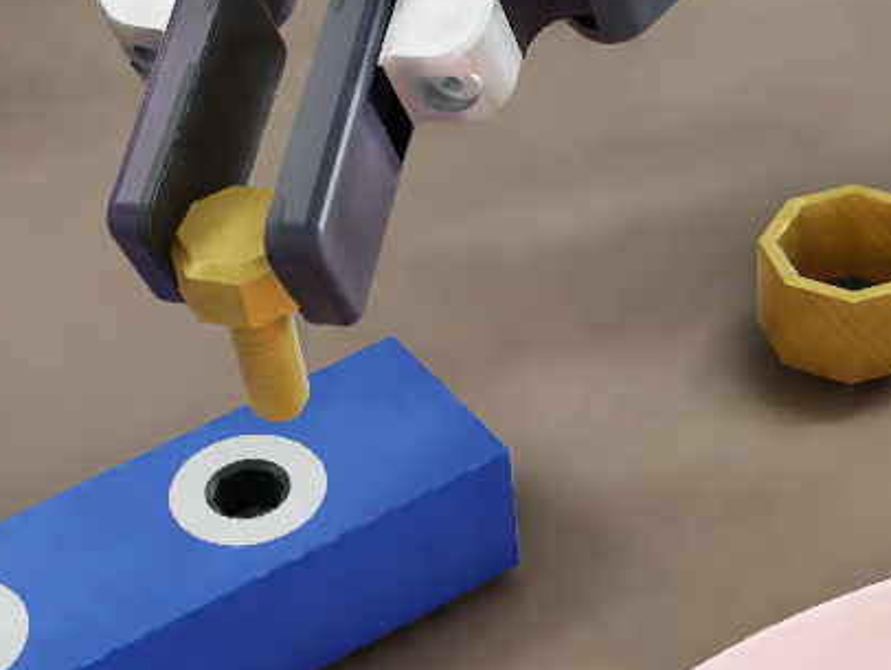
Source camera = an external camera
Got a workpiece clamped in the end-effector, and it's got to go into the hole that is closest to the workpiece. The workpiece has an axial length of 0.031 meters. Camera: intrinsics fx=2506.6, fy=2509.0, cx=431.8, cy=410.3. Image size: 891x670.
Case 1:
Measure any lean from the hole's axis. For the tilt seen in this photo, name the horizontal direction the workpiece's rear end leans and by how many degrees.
Left, 3°
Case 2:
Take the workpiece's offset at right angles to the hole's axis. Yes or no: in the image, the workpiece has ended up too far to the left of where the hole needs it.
No
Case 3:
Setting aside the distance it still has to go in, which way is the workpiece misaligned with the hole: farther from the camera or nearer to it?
Nearer
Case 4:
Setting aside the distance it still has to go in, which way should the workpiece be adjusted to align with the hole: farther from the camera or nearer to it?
Farther
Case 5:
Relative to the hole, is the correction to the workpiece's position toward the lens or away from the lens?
Away from the lens
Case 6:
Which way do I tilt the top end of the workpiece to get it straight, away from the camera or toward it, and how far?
Away from the camera, 4 degrees
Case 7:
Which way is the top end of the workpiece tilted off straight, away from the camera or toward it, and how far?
Toward the camera, 4 degrees
